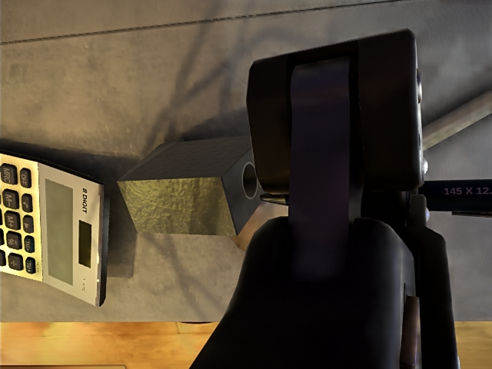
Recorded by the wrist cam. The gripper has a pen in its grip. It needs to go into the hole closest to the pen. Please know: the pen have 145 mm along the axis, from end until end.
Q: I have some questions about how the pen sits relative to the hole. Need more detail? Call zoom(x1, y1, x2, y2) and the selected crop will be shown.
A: zoom(210, 140, 340, 270)
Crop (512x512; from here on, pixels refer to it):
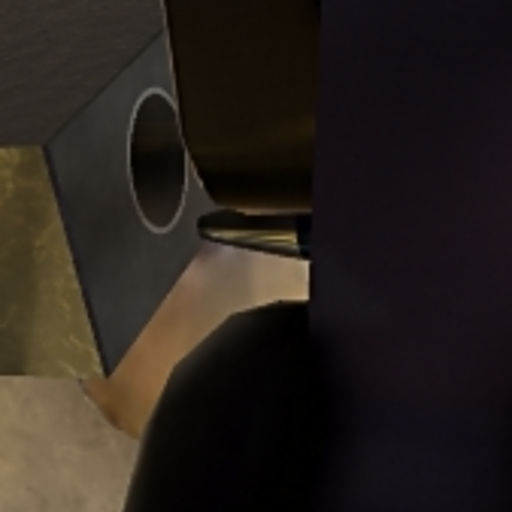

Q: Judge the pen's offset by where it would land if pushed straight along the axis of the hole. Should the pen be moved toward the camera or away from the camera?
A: toward the camera

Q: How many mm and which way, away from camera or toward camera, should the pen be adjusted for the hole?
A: 2.5 mm toward the camera.

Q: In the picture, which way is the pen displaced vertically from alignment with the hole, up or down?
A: Down

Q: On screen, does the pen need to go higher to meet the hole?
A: Yes

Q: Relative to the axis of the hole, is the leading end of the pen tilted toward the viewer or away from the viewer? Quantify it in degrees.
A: Away, 1°
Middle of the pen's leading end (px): (202, 226)
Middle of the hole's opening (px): (159, 160)
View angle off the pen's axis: 65°
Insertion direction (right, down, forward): [-0.90, 0.03, 0.44]
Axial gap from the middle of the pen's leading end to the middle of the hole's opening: 4.5 mm
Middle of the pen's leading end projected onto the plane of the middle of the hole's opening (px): (169, 227)
